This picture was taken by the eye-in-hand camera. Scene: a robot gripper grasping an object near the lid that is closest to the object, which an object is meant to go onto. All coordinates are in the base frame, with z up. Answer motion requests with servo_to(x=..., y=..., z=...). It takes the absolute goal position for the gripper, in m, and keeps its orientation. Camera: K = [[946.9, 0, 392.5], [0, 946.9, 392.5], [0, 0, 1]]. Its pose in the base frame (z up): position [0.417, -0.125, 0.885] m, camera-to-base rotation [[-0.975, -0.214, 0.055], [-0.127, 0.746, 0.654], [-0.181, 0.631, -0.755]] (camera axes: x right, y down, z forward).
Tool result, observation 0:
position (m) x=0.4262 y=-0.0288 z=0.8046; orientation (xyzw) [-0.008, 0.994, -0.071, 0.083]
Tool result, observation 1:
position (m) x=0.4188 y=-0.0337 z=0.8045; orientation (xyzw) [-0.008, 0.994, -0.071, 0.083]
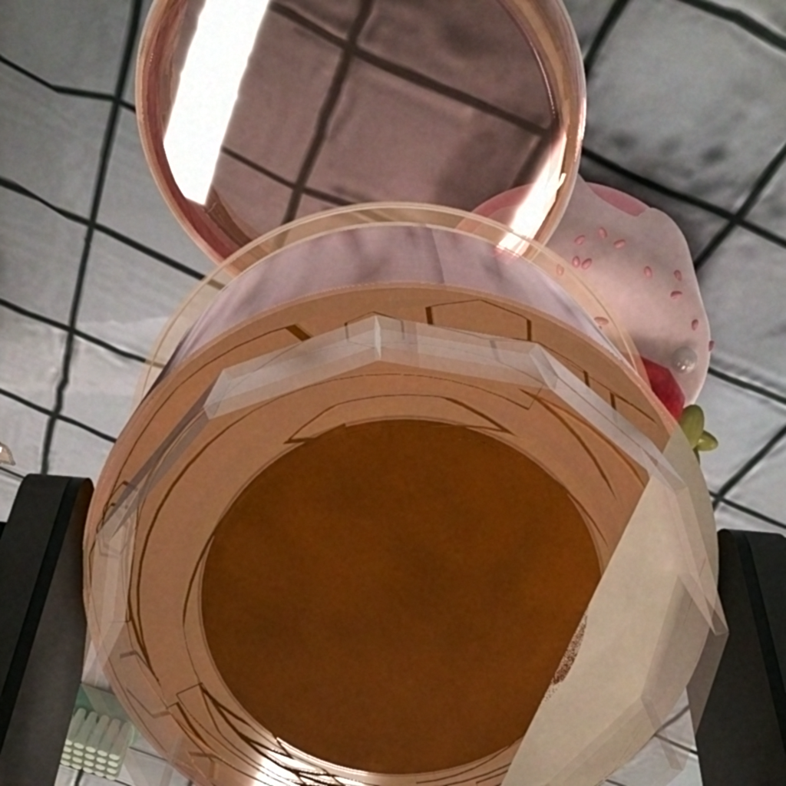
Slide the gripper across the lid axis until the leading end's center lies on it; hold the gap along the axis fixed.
servo_to(x=0.4370, y=-0.0708, z=0.8045)
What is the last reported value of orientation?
[-0.008, 0.994, -0.071, 0.083]
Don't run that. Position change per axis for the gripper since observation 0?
x=-0.0074 y=-0.0049 z=-0.0001
